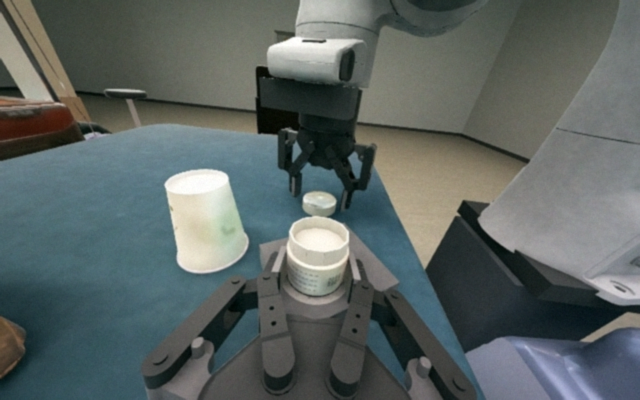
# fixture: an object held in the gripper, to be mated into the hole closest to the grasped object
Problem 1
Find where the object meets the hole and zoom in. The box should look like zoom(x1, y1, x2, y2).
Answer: zoom(250, 210, 380, 340)
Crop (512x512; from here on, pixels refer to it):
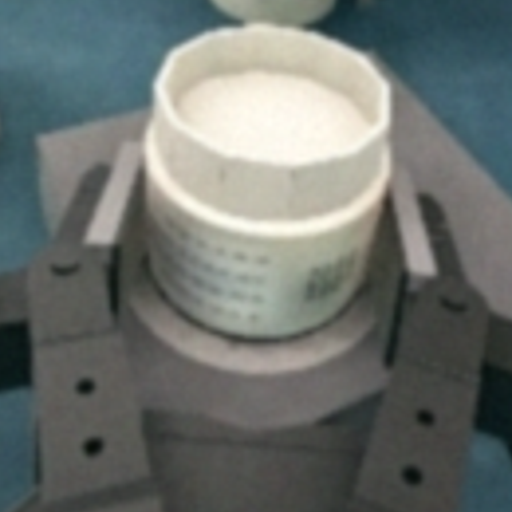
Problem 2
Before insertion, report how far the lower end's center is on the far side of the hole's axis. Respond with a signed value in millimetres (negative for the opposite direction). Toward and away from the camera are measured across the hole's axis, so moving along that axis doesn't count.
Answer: -5.6
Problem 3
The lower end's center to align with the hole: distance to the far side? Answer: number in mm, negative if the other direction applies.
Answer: 5.6
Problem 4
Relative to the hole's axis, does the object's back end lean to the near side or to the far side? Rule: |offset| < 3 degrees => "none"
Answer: Far side
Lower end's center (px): (257, 247)
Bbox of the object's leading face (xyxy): [148, 173, 363, 341]
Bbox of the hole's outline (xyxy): [141, 151, 370, 342]
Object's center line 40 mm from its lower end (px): (273, 102)
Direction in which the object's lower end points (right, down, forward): [-0.09, 0.90, 0.43]
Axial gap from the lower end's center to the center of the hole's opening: 2.9 mm
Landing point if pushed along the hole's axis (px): (255, 255)
